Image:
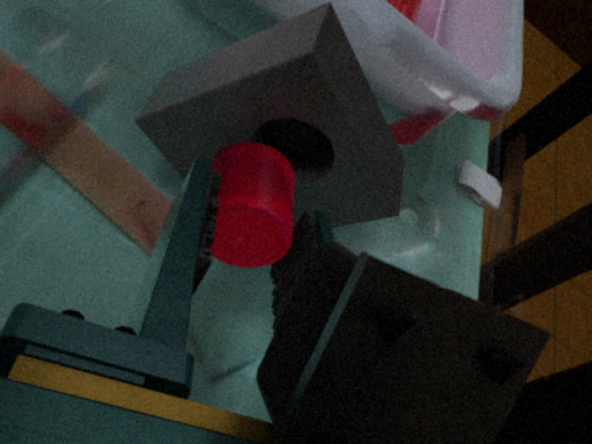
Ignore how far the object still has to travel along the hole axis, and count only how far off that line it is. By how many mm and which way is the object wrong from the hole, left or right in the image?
10 mm left
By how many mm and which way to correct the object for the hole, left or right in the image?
10 mm right
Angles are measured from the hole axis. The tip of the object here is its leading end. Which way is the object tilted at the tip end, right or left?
Left
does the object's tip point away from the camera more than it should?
yes
